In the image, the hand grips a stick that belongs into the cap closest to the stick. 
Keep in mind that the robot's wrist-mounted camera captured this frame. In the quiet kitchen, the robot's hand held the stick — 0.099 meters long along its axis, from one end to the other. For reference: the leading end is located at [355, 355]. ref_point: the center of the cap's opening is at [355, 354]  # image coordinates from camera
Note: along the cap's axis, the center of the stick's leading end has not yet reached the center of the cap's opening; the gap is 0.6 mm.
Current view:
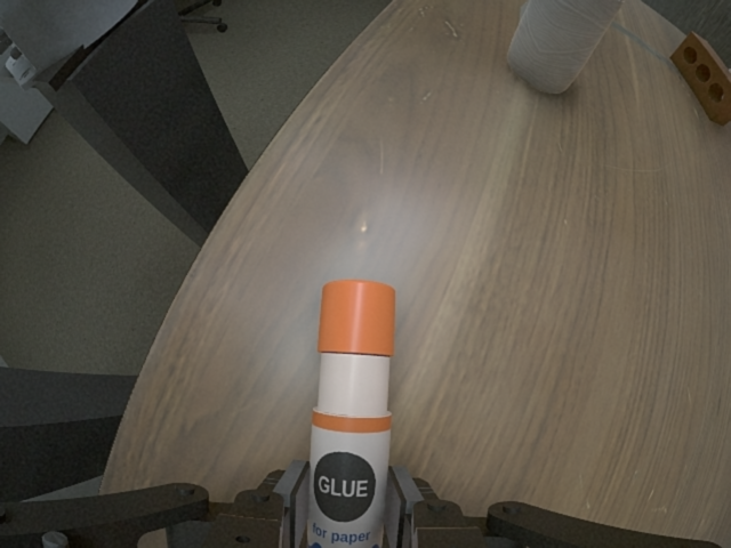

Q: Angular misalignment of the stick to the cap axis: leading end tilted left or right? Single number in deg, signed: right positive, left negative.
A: 0
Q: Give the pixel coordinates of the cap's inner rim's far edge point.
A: [355, 355]
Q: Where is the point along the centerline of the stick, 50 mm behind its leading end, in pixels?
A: [347, 488]
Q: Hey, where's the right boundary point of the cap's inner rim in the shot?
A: [390, 356]
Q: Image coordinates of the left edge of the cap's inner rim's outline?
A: [320, 352]
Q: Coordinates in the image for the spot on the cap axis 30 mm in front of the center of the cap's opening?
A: [351, 435]
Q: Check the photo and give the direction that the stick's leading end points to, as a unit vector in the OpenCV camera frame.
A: [0.06, -0.96, 0.27]
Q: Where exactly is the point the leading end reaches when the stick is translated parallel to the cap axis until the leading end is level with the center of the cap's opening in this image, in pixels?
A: [355, 354]
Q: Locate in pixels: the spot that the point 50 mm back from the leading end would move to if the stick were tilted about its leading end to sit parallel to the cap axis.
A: [348, 488]
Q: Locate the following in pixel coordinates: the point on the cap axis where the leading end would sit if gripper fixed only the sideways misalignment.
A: [355, 355]
